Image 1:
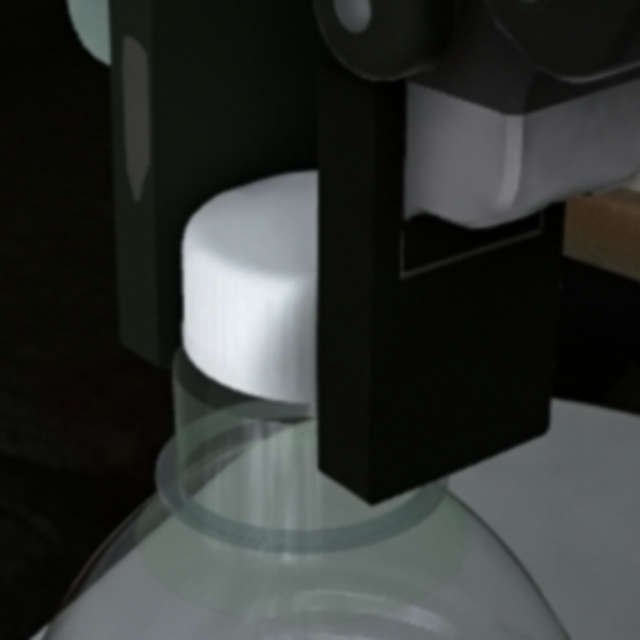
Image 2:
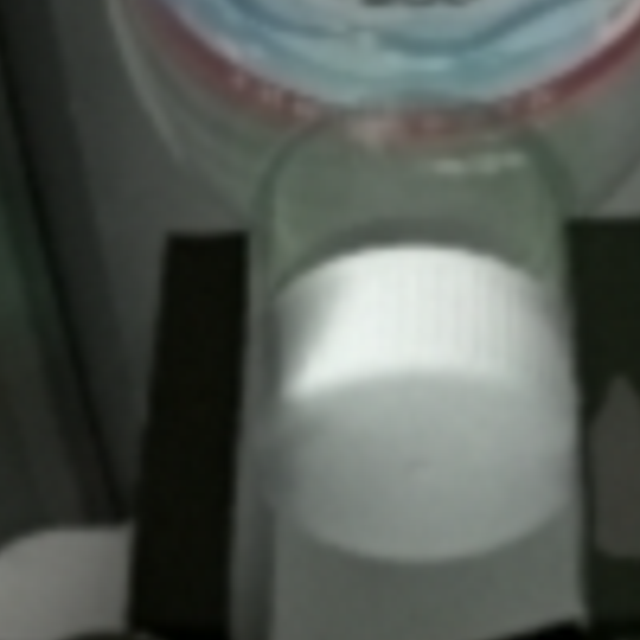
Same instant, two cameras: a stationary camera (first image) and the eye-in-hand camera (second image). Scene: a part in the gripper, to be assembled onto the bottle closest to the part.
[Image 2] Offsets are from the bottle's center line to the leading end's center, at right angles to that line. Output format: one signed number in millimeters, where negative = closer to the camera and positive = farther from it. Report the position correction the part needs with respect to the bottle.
-3.4
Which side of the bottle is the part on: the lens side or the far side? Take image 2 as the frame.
the far side
